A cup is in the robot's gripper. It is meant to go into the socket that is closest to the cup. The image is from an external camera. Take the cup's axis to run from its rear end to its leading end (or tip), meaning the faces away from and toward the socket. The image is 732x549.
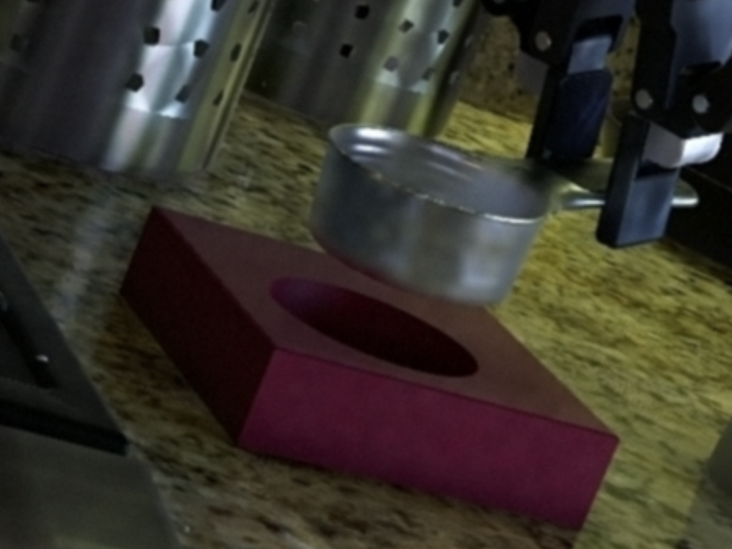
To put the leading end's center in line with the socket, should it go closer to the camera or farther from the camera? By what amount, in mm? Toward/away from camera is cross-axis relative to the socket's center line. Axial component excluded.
Closer, 3.6 mm
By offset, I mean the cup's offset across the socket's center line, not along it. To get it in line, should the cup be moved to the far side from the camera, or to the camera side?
To the camera side, 3.6 mm.
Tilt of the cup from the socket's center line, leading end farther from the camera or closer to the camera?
Farther
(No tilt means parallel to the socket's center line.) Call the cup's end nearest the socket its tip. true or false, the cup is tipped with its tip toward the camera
false
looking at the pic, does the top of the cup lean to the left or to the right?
left
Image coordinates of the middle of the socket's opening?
(373, 326)
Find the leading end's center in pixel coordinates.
(406, 263)
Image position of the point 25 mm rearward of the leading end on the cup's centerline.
(439, 173)
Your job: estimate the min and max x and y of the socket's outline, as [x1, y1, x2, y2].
[268, 277, 478, 377]
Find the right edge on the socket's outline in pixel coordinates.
(478, 369)
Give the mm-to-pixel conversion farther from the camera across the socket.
0.9
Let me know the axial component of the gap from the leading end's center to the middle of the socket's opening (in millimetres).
17.5 mm
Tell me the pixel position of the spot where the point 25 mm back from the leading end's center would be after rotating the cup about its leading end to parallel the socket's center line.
(443, 173)
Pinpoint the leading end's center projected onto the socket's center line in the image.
(399, 264)
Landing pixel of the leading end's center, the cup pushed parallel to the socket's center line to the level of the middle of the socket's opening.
(380, 325)
